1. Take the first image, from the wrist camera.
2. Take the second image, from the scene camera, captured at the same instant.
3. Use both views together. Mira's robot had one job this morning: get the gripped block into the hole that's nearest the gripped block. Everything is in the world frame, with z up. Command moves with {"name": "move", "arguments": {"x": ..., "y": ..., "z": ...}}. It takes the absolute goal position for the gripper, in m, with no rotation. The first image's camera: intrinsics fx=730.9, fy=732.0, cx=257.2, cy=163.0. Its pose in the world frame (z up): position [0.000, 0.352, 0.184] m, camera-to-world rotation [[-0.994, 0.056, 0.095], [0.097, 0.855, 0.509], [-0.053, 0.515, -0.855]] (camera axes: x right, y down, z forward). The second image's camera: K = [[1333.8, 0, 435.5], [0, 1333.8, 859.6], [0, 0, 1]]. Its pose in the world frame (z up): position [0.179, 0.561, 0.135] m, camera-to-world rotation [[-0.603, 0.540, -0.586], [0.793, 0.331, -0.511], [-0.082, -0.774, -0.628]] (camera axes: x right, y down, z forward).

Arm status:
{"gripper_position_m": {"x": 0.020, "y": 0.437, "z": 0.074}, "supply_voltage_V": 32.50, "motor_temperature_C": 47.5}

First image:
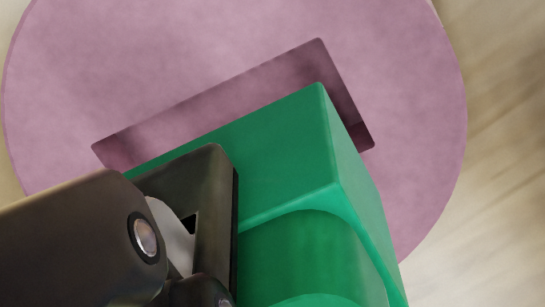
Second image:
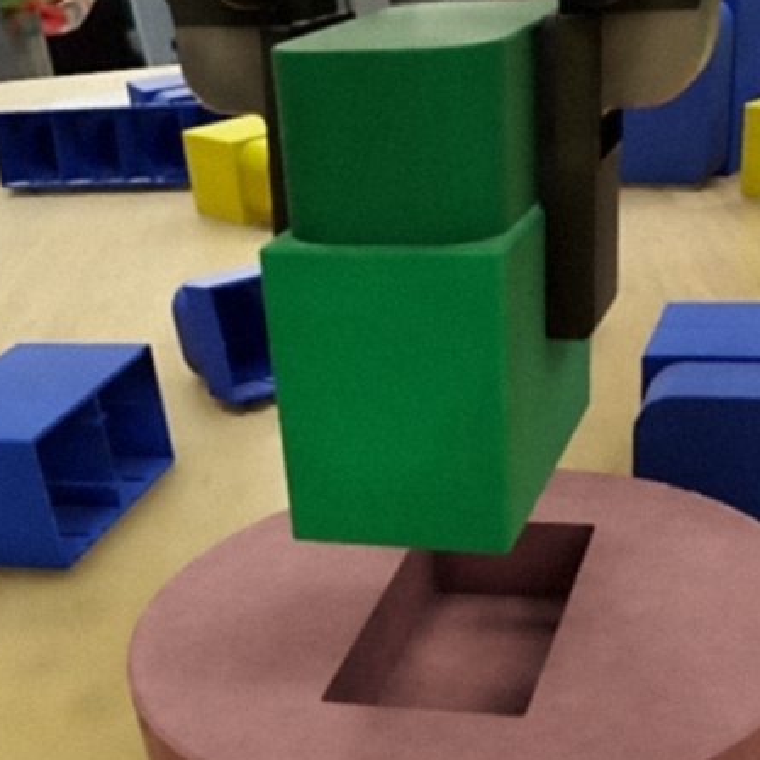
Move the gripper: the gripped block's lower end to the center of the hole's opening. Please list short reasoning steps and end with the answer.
Now at {"x": 0.020, "y": 0.437, "z": 0.074}
Move by {"x": 0.000, "y": 0.000, "z": -0.024}
x: 0.020 + 0.000 = 0.020
y: 0.437 + 0.000 = 0.437
z: 0.074 - 0.024 = 0.050
So: {"name": "move", "arguments": {"x": 0.020, "y": 0.437, "z": 0.050}}
